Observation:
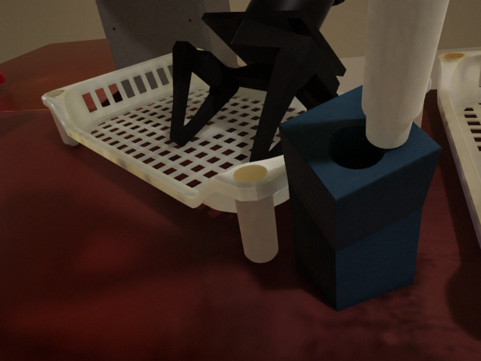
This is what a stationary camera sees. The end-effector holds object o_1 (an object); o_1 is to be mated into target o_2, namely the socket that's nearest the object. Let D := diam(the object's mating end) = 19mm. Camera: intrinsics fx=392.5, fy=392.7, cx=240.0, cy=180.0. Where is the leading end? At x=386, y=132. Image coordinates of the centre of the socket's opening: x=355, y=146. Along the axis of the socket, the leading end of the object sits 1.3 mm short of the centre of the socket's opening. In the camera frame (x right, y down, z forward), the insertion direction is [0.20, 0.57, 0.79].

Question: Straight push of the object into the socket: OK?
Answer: Not yet. Move the object 10.3 mm left and 6.3 mm closer to the camera. Then slide it straight in.
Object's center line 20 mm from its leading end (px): x=393, y=92
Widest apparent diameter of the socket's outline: 59 px
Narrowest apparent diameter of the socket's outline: 44 px
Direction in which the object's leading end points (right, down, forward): [0.20, 0.56, 0.80]
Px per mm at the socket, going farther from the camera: 2.1
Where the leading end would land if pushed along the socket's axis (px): x=386, y=135
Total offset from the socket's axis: 12.1 mm
